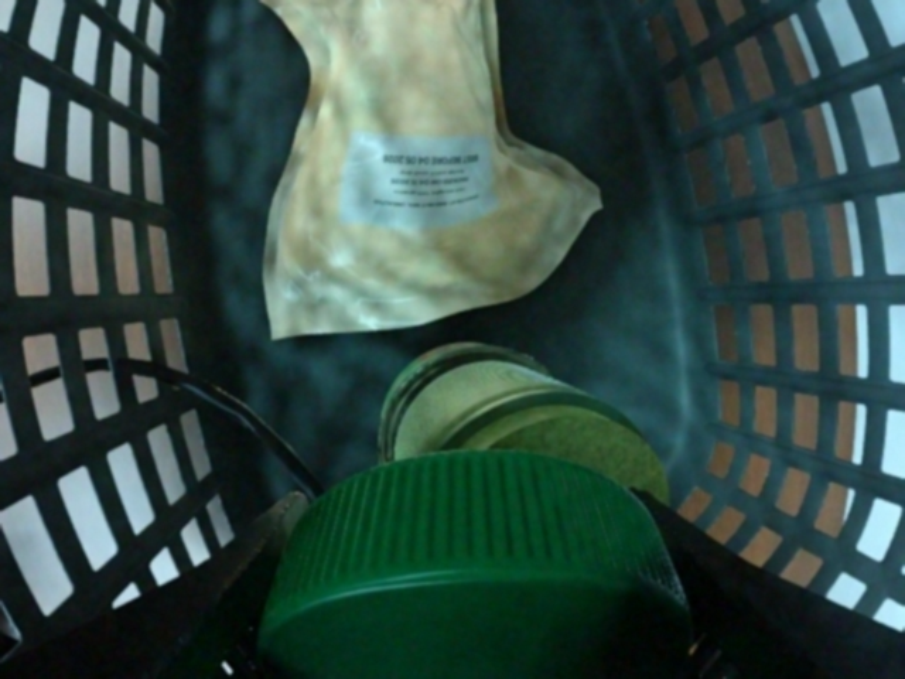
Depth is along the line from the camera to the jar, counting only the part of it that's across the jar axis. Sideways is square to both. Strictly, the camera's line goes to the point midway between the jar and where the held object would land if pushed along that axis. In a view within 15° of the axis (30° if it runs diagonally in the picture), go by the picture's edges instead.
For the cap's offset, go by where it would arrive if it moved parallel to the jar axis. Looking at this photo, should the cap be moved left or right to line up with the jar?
It should be moved right.

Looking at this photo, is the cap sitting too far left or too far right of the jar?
It's sitting too far left.

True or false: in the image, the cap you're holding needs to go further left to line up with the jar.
False

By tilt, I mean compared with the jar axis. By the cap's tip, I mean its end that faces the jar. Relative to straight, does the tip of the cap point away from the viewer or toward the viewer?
toward

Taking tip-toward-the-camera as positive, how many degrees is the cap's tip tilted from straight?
13.0 degrees

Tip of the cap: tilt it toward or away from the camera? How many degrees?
Away, 13.0°

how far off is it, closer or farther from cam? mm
closer, 12 mm

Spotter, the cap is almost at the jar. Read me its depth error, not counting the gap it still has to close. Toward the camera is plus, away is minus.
+12 mm

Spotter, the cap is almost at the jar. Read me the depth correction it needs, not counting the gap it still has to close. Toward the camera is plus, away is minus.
-12 mm

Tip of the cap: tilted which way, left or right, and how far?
16.0° to the right
